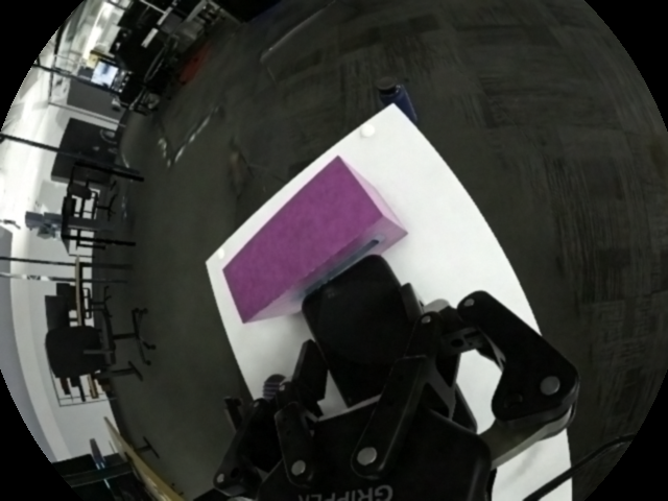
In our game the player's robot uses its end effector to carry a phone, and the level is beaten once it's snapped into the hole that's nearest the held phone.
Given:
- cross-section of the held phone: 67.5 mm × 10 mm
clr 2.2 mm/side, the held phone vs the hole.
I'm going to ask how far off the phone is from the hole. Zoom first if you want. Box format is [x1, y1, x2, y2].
[270, 220, 470, 420]
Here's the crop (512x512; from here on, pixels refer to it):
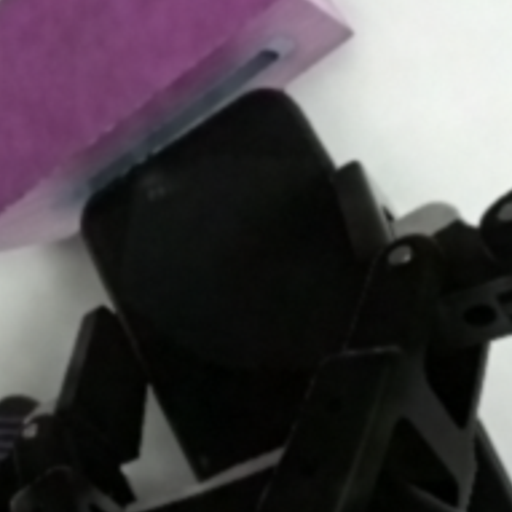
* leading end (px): [173, 147]
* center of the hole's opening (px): [165, 132]
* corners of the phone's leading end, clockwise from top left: [81, 199], [258, 81], [269, 90], [99, 202]
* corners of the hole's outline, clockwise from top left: [57, 202], [264, 48], [283, 54], [87, 197]
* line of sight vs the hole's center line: 75 degrees
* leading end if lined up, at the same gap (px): [172, 145]
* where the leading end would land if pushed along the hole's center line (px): [166, 134]
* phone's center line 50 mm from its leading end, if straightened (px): [269, 314]
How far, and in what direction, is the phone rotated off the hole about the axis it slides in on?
7 degrees clockwise
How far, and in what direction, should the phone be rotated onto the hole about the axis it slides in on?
7 degrees counterclockwise
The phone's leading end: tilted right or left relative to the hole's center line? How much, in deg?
right, 2 degrees
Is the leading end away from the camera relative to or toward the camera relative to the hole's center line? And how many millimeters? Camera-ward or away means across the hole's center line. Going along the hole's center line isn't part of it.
Hard to tell from this view: probably between 0.0 mm and 12.0 mm away. I'd look again from closer, or from another side.
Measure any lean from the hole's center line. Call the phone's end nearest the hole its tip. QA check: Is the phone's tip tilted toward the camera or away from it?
The tip is tilted 6° away from the camera.
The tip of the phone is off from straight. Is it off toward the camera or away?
away
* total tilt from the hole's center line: 7 degrees
